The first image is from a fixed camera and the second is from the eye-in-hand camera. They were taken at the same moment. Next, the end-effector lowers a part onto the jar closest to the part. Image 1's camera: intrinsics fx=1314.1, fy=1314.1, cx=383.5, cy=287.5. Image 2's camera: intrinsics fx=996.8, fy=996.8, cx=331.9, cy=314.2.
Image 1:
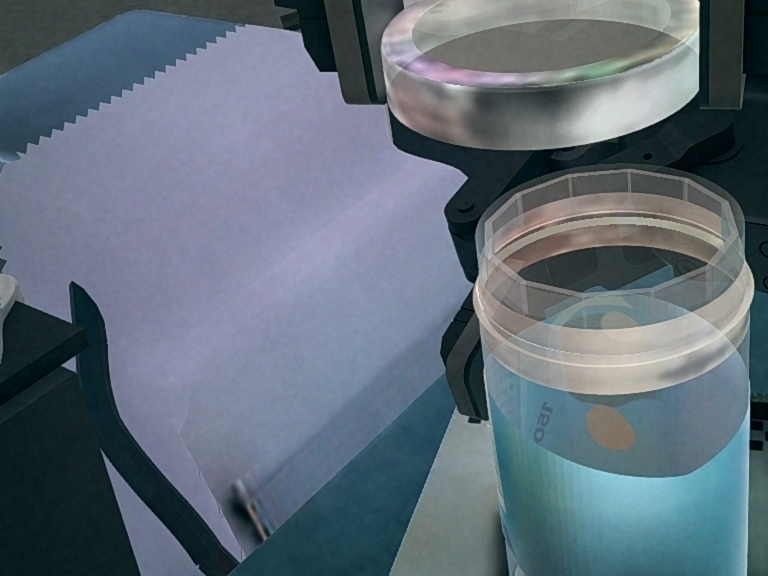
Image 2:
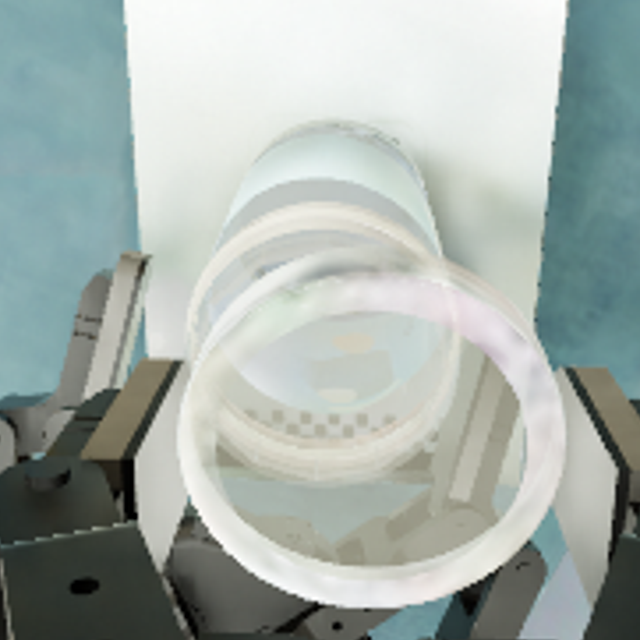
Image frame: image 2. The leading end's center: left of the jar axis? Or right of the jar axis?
right
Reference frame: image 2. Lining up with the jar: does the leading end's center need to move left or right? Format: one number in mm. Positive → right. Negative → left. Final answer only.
-9
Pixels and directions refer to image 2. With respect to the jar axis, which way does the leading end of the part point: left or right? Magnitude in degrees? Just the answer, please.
right, 0.4 degrees
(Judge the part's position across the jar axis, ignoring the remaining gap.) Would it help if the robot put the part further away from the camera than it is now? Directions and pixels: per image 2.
Yes
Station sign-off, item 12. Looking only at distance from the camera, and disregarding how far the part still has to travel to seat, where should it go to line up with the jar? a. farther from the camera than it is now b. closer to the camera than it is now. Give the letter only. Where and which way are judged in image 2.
a
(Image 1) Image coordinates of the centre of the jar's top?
(607, 229)
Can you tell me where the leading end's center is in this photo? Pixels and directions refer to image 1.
(543, 78)
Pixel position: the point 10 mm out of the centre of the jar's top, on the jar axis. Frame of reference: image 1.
(605, 184)
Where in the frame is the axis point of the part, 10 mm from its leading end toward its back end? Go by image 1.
(539, 25)
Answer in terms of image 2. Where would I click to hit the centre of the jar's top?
(321, 366)
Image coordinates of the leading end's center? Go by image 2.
(370, 417)
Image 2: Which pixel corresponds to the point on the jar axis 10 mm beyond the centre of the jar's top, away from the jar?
(319, 390)
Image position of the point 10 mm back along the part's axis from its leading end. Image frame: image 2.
(371, 451)
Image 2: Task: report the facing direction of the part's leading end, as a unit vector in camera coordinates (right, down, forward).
[0.02, -0.39, 0.92]
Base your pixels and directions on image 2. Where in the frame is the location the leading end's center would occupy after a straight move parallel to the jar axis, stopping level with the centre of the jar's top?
(367, 324)
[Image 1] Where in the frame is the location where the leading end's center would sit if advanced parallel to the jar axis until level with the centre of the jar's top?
(556, 251)
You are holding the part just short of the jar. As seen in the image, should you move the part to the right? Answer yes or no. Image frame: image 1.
Yes
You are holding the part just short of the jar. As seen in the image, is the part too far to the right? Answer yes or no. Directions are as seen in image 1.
No
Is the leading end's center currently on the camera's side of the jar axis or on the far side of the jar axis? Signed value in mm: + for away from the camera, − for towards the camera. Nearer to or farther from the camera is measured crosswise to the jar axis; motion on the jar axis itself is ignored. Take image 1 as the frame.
-7
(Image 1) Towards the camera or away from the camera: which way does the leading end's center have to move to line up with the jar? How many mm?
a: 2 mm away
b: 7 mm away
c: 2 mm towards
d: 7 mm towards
b
